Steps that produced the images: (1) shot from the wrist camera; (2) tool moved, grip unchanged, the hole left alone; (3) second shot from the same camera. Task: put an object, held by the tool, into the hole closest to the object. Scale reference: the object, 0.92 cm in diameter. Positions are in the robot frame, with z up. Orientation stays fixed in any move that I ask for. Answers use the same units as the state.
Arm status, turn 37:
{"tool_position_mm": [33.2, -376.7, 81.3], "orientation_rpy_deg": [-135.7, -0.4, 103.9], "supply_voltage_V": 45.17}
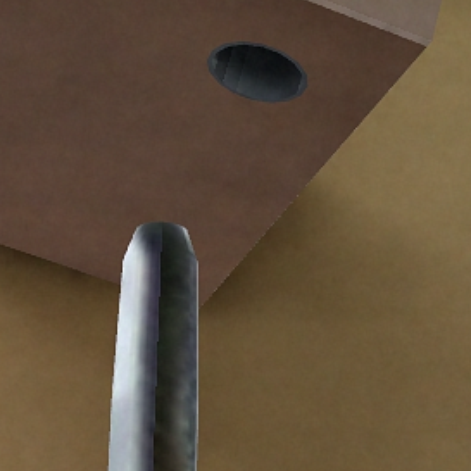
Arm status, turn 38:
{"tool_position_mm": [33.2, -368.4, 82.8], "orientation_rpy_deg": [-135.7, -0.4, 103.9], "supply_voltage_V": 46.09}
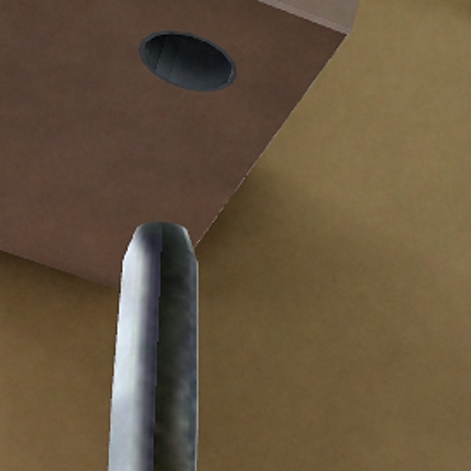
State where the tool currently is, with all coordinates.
[33.2, -368.4, 82.8]
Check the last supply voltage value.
46.09 V
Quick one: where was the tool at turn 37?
[33.2, -376.7, 81.3]
